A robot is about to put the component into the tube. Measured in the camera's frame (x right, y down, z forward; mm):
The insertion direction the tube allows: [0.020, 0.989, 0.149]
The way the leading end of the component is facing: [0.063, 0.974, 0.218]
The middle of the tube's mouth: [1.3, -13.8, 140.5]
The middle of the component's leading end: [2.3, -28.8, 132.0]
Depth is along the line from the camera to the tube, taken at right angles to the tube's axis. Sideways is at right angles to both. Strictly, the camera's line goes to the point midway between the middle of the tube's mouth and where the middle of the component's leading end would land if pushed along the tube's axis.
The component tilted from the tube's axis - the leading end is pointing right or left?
Right
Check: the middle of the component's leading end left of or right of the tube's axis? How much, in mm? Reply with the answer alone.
Right, 1 mm
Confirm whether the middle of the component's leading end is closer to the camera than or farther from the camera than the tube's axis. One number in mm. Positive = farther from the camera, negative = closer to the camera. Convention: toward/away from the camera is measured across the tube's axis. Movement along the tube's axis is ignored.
-6
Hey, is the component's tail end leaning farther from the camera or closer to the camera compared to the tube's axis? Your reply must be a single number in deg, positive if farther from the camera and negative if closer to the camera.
-4
